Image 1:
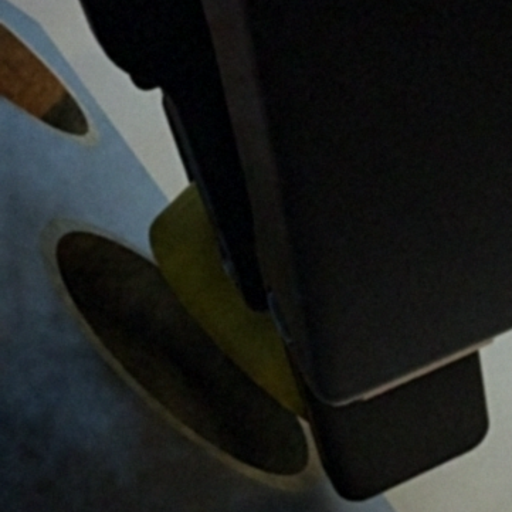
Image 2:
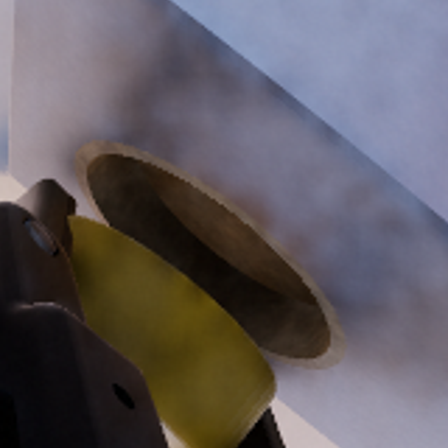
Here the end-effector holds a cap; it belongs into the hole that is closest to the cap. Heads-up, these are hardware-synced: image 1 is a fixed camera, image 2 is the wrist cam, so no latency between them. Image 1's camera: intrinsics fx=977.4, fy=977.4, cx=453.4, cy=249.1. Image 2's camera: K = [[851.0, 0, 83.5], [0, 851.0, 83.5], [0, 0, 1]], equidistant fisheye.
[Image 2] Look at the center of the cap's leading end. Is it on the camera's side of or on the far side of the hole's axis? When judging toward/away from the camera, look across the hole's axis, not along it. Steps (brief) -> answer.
Image 2: leading end at (167, 306), hole at (202, 263)
Image 1: leading end at (259, 334), hole at (190, 349)
Let g be the gap along the axis, d the offset away from image 2's camera, and s the offset to the right in image 2
s ≈ 0.0 mm
In image 2 it looks 8.4 mm out along the axis: 0.95 g + 0.32 d = 8.4
In image 1 it looks 5.0 mm across the axis (down is positive): 0.55 d - 0.84 s = 5.0
Solving: g = 5.8 mm, d = 9.1 mm
Answer: far side

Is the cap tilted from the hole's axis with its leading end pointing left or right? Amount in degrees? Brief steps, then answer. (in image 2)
Leading end at (167, 306)
10 mm back along its center line: (123, 357)
If it were straight, that would be at (124, 357)
The difference has a component of 0.5 px left
At about 6.83 px/mm, that's 0.5 / 6.83 = 0.1 mm
Its back end leans asin(0.1 / 10) = 1° that way, so its leading end points right
Answer: right, 1 deg

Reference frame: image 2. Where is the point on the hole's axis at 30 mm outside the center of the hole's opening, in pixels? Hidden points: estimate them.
(62, 427)

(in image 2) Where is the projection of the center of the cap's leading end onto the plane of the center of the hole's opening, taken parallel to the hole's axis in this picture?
(190, 278)

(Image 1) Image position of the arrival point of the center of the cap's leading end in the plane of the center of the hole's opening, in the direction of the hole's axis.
(229, 363)
